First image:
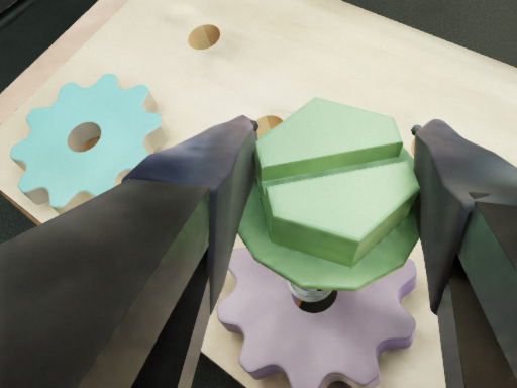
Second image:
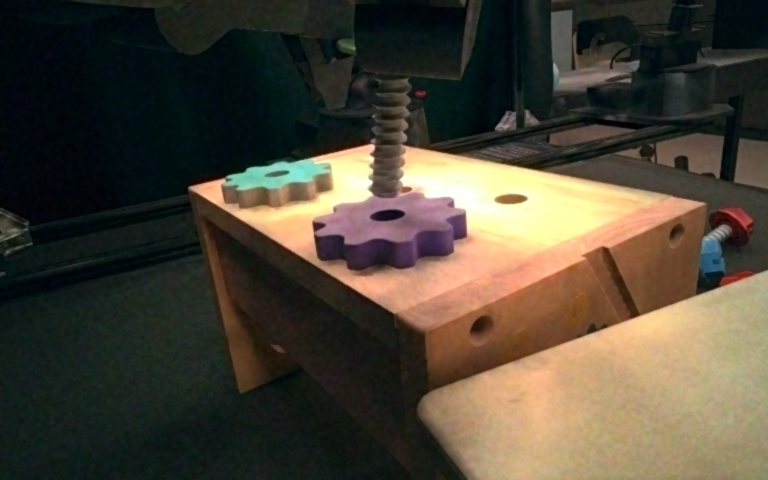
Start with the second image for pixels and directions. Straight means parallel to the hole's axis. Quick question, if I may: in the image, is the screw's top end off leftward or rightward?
It is off 10° rightward.
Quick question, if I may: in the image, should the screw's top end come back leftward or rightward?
It should come back 10° leftward.
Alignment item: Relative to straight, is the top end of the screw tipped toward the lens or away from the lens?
The top end is tipped 6° toward the lens.
